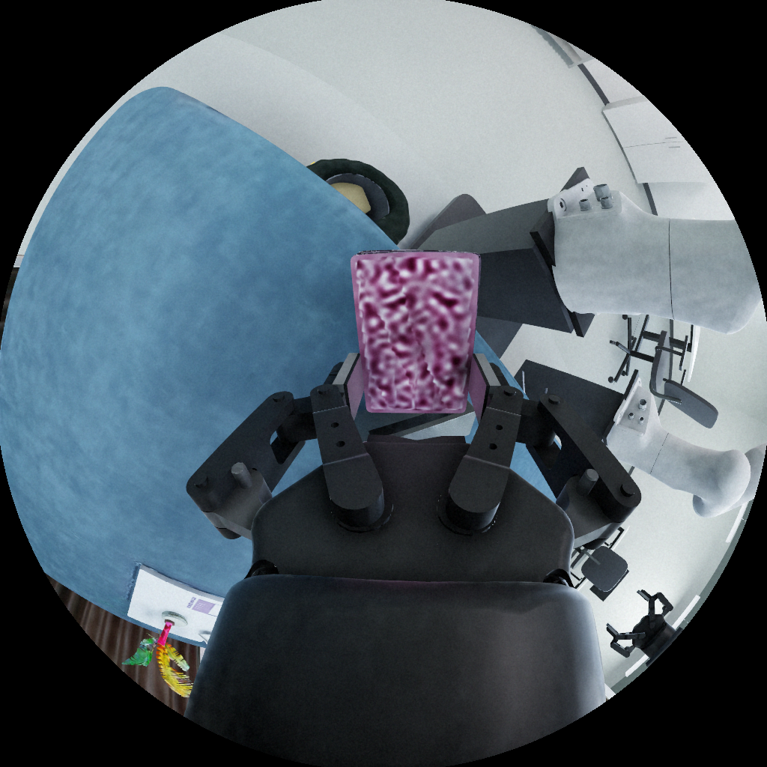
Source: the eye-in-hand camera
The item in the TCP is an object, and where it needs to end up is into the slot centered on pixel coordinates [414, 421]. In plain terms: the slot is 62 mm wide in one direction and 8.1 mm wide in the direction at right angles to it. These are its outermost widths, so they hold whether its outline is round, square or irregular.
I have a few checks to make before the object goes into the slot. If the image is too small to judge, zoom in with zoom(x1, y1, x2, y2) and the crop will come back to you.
zoom(190, 140, 560, 510)
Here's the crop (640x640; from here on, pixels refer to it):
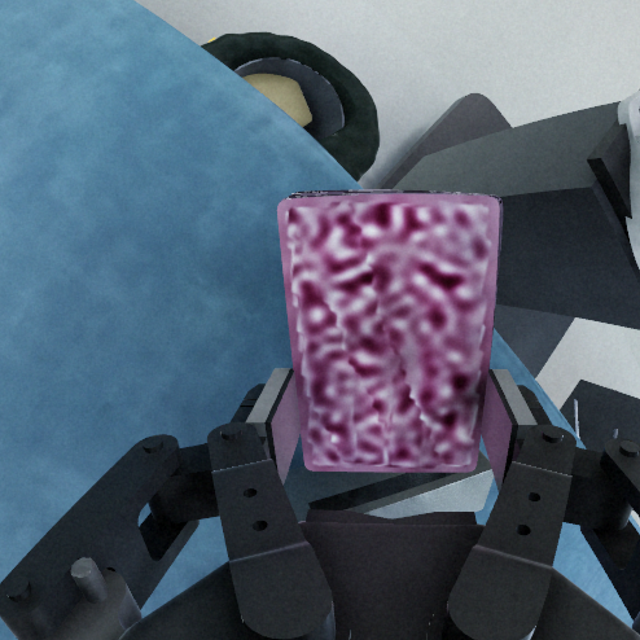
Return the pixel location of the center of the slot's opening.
(387, 487)
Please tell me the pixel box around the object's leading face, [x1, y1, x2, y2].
[306, 461, 471, 474]
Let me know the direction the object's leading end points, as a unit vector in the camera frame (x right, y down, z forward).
[0.05, 0.85, 0.53]
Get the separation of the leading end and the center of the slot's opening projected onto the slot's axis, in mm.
16.0 mm
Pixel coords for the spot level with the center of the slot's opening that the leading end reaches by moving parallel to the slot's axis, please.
(386, 498)
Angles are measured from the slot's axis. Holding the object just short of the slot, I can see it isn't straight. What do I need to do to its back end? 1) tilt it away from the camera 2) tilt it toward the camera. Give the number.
2
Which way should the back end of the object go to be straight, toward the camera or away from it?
Toward the camera, by 6°.
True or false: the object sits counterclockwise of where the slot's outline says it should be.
False.
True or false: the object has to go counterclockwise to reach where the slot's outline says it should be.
True.
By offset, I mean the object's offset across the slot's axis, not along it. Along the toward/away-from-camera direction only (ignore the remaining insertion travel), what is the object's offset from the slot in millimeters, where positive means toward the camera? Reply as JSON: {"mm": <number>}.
{"mm": 5.5}
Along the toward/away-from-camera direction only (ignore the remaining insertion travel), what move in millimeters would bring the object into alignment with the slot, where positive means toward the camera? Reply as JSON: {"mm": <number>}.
{"mm": -5.5}
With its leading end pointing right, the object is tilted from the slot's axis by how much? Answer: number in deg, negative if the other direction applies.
4
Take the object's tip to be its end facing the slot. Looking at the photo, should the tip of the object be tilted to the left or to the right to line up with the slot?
To the left.
